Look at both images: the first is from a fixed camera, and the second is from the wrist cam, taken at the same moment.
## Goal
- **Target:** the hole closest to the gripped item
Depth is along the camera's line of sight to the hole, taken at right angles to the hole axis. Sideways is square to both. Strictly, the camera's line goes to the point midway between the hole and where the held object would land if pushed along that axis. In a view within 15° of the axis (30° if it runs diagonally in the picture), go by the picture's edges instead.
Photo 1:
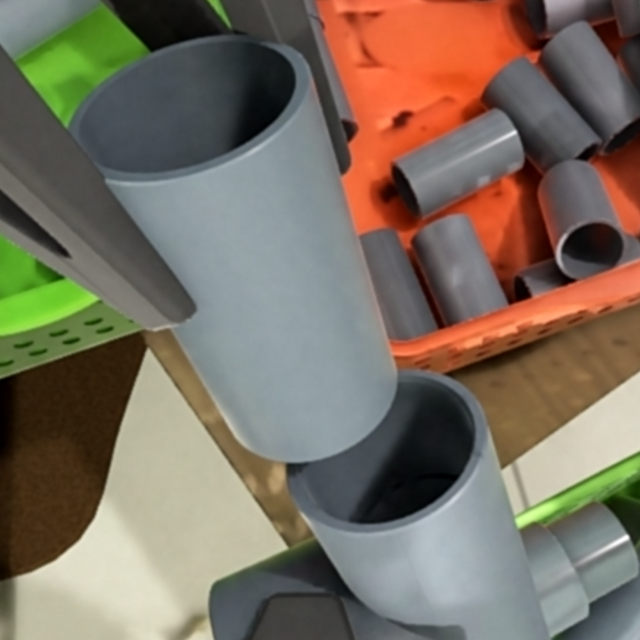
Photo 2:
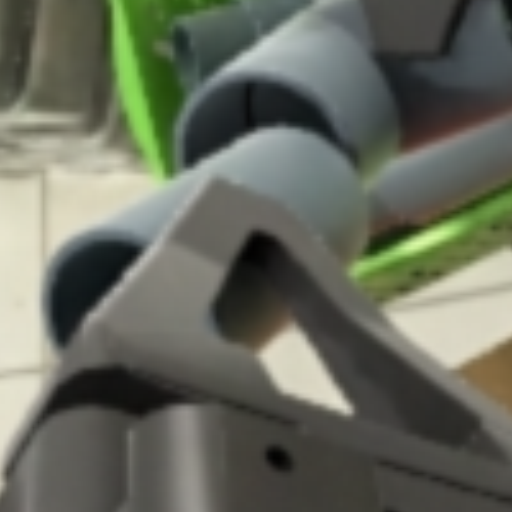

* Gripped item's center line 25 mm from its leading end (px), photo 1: (267, 287)
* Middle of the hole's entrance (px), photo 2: (263, 162)
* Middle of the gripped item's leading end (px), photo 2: (291, 209)
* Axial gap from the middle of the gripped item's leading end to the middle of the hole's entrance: 12.8 mm
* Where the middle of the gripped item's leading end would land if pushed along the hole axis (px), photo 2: (314, 183)
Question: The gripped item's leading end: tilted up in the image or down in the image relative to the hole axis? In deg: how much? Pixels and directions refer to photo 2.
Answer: 3° down
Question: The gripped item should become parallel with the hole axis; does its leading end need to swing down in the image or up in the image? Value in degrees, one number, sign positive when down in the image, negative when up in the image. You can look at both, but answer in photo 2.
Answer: -3
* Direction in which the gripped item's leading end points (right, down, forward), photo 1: [0.15, 0.60, 0.79]
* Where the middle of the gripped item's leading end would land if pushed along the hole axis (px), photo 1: (335, 434)
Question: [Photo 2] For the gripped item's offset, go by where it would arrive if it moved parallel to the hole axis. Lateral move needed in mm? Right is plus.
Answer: -10.2 mm
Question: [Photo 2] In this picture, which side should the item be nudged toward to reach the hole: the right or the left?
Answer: It should be nudged toward the left.
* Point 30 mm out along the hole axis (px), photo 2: (201, 222)
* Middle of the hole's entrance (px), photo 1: (384, 445)
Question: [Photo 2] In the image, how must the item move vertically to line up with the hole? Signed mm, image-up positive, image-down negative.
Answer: +2.8 mm
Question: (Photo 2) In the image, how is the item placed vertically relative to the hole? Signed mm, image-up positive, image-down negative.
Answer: -2.8 mm
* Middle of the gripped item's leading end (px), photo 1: (311, 389)
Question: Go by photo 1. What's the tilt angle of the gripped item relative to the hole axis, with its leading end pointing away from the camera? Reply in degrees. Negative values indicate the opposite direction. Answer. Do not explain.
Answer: 6
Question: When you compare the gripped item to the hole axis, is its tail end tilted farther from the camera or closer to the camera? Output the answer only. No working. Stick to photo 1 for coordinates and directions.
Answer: Closer
